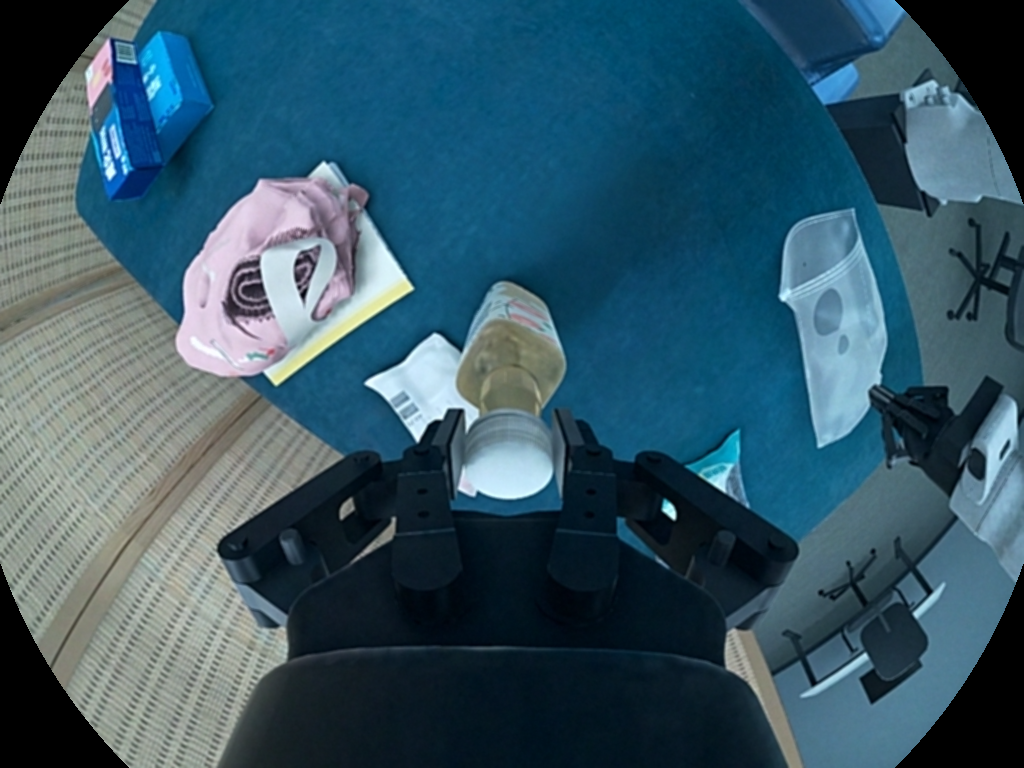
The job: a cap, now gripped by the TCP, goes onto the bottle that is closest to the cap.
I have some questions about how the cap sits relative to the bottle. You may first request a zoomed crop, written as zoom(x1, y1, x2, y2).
zoom(360, 330, 550, 520)
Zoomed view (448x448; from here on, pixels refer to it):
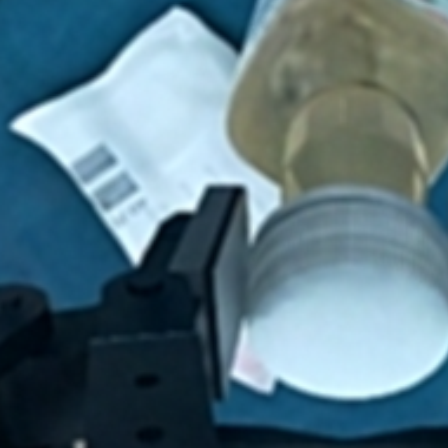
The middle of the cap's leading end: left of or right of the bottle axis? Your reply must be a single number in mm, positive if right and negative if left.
-0.6
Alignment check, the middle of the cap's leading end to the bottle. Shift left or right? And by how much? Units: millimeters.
0.6 mm right
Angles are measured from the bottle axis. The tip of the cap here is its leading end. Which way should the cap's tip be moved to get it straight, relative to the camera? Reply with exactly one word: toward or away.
away
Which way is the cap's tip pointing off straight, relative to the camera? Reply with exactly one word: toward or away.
toward
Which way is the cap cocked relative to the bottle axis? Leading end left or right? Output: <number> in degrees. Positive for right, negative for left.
0
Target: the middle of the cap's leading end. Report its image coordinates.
[350, 262]
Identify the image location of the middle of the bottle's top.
[353, 192]
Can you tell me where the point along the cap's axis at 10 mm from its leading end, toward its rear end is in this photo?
[350, 301]
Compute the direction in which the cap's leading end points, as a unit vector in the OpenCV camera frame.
[0.00, -0.58, 0.82]
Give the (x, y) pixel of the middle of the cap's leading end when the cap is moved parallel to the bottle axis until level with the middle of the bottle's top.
[351, 186]
